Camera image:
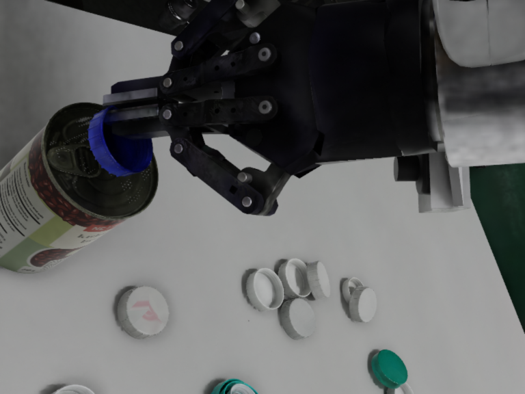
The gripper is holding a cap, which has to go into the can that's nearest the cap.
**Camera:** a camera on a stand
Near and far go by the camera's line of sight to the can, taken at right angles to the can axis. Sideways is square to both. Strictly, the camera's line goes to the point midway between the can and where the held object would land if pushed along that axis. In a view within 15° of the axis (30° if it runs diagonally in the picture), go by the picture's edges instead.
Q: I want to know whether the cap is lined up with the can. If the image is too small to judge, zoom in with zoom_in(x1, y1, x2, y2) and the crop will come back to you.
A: zoom_in(0, 90, 240, 330)
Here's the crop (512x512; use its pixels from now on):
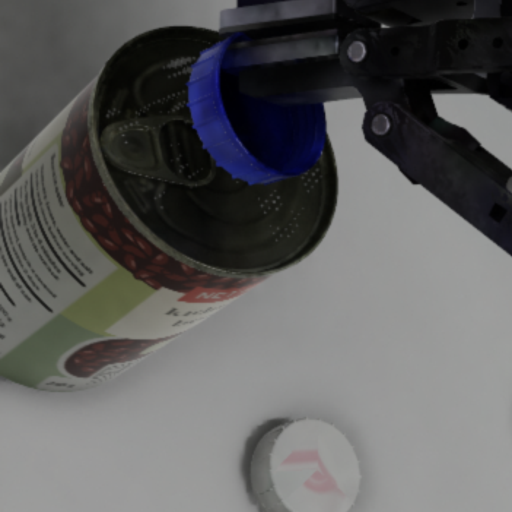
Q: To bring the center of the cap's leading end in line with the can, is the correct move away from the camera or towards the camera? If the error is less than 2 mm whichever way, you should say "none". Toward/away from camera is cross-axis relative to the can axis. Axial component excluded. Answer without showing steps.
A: none
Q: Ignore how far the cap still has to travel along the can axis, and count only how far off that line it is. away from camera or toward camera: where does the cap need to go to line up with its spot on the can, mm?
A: away from camera, 1 mm
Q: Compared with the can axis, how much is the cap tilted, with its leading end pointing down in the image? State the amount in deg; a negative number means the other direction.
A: -13
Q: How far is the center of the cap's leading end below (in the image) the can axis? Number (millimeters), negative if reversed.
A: -4
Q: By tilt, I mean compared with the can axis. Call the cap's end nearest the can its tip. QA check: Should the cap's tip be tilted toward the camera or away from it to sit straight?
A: The tip should be tilted 6° away from the camera.
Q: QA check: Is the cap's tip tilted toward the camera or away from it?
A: The tip is tilted 6° toward the camera.
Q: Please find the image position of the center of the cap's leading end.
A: [242, 115]
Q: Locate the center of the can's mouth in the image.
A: [224, 147]
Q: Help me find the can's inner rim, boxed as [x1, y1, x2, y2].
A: [96, 29, 335, 271]
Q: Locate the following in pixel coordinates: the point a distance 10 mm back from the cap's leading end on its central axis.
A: [269, 104]
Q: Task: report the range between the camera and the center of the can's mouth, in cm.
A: 34.7 cm
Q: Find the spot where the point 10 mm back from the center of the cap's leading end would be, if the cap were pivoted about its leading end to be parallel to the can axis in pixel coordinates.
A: [262, 98]
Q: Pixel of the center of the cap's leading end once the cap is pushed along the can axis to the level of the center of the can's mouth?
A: [212, 139]
